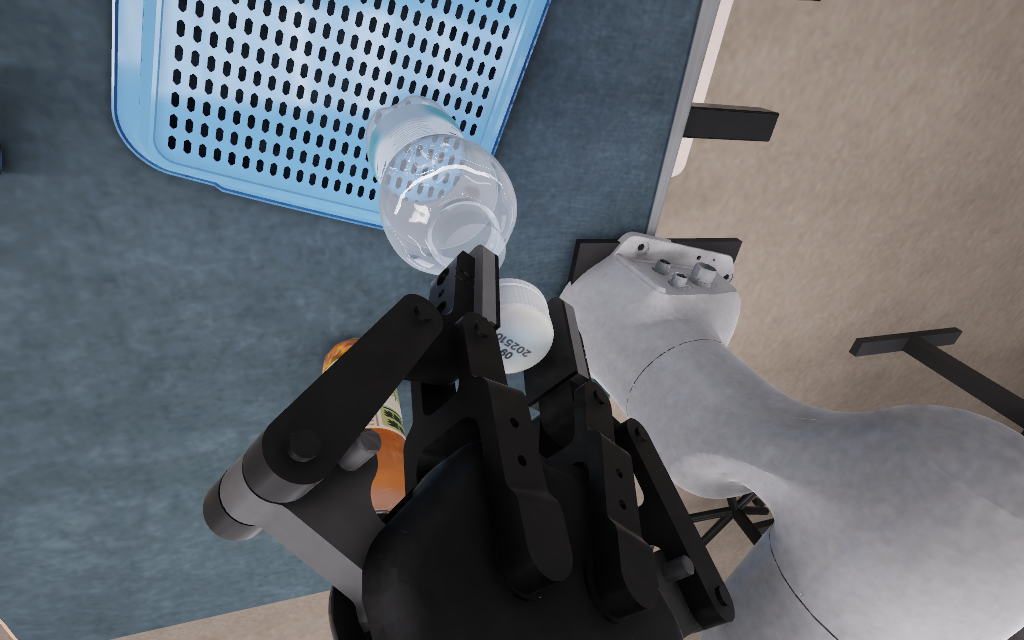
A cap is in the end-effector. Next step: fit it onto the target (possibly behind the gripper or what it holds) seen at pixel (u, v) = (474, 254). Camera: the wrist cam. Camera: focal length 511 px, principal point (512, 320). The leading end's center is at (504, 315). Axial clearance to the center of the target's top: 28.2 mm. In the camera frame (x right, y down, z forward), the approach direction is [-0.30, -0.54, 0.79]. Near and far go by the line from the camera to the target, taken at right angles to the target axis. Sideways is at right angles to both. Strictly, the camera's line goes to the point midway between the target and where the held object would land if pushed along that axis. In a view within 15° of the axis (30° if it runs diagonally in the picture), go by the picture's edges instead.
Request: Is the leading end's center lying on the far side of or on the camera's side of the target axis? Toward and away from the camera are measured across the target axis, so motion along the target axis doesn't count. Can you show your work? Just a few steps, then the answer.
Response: Leading end at (504, 315), target at (474, 254)
Gap along the axis ≈ 28.2 mm
Pushed straight on, it lands at (483, 277)
Its miss has a component of 24.5 px away from the camera
Scale that way ≈ 2.25 px/mm
Offset = 24.5 / 2.25 = 10.9 mm
Answer: Far side
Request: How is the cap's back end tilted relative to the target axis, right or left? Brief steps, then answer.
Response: Leading end at (504, 315)
10 mm back along its center line: (508, 332)
If it were straight, that would be at (513, 331)
The difference has a component of 4.8 px left
At about 3.01 px/mm, that's 4.8 / 3.01 = 1.6 mm
Its back end leans asin(1.6 / 10) = 9° that way, so its leading end points right
Answer: Left
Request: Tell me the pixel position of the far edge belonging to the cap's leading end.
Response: (521, 345)
